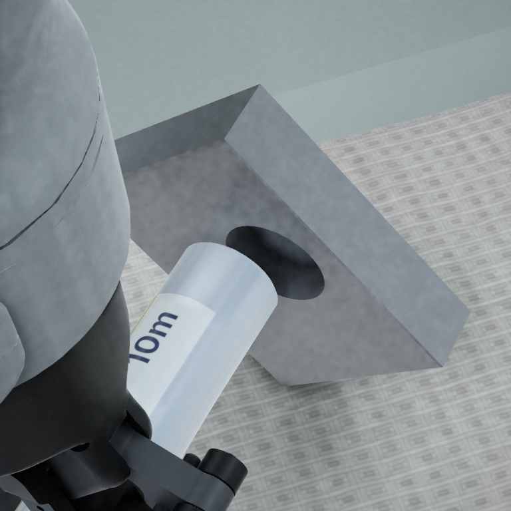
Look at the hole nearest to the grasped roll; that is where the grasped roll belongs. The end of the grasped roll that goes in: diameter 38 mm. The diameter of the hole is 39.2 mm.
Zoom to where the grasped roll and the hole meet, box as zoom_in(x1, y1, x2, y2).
zoom_in(150, 150, 420, 420)
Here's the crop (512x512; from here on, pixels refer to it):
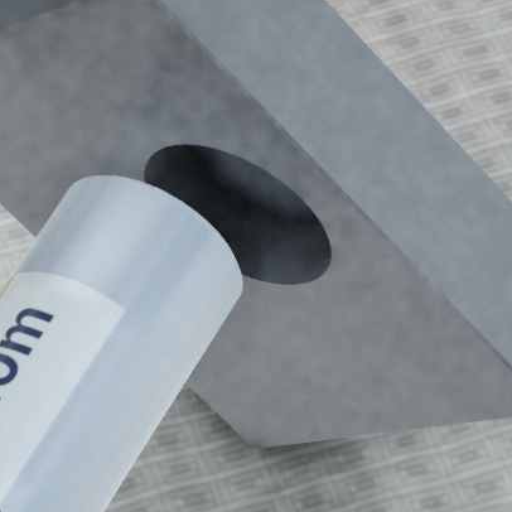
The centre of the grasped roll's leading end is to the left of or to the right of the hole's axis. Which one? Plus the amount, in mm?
11 mm left
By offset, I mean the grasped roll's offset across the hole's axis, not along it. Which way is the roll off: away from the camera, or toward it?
away
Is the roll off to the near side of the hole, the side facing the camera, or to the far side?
far
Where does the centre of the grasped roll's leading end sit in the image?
[156, 238]
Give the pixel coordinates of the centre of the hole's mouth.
[236, 216]
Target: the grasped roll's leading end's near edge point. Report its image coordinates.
[181, 195]
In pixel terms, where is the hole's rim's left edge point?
[146, 161]
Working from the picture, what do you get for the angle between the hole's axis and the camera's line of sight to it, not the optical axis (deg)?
60
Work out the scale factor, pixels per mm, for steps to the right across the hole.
5.4
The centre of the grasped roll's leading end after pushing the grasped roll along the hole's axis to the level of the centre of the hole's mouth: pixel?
[176, 206]
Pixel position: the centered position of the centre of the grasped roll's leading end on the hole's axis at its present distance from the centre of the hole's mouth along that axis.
[217, 248]
